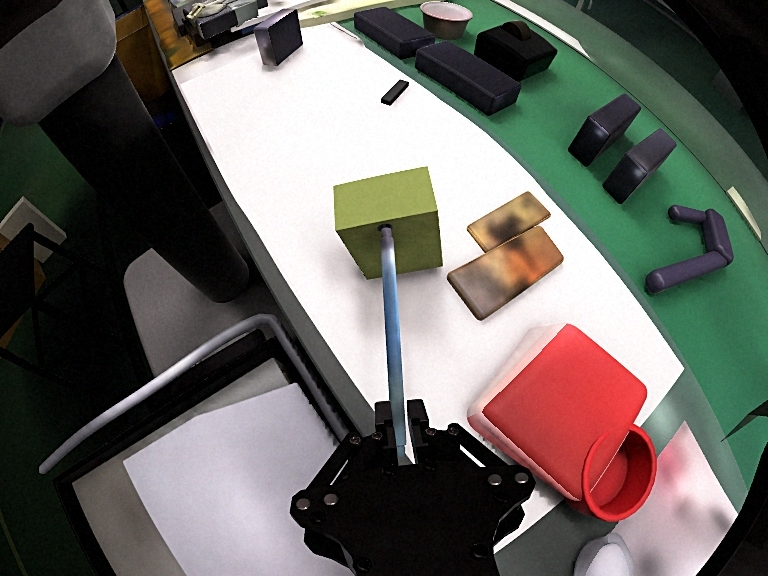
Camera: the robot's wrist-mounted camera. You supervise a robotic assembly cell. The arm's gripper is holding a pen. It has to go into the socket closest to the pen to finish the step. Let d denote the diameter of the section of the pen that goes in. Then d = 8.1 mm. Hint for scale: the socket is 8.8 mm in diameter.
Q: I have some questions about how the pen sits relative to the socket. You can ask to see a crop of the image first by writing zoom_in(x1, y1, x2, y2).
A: zoom_in(340, 200, 440, 300)
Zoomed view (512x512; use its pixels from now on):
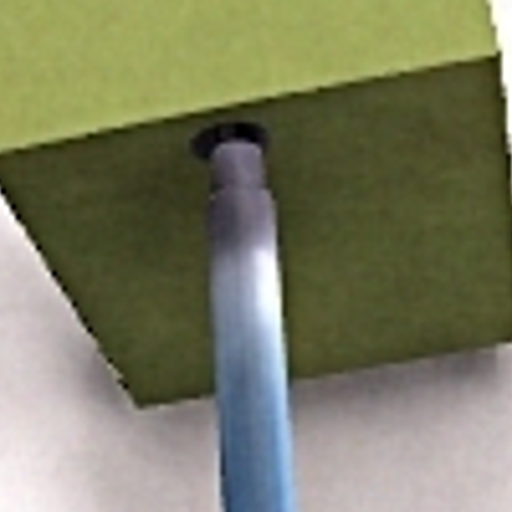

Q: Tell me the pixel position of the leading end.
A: (236, 151)

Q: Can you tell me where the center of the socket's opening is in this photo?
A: (230, 143)

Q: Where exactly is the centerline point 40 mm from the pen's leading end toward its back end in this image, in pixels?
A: (256, 474)

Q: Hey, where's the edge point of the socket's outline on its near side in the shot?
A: (227, 124)

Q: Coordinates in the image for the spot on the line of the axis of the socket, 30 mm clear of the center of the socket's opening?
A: (259, 366)

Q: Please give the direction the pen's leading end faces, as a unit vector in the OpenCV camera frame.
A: [-0.05, -0.96, 0.28]

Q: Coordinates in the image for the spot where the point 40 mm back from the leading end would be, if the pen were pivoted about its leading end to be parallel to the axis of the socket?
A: (277, 461)

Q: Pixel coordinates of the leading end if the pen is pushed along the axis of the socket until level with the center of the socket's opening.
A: (234, 131)

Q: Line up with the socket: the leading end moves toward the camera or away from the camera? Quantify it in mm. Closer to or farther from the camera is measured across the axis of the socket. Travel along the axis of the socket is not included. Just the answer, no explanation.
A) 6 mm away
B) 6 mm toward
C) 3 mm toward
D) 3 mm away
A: D

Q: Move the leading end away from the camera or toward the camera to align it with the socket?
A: Away

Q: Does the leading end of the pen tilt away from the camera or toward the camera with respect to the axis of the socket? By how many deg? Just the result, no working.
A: Toward, 5°

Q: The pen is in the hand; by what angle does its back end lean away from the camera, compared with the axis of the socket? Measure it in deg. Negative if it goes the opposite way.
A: 5

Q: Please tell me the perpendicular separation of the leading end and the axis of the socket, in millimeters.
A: 3 mm
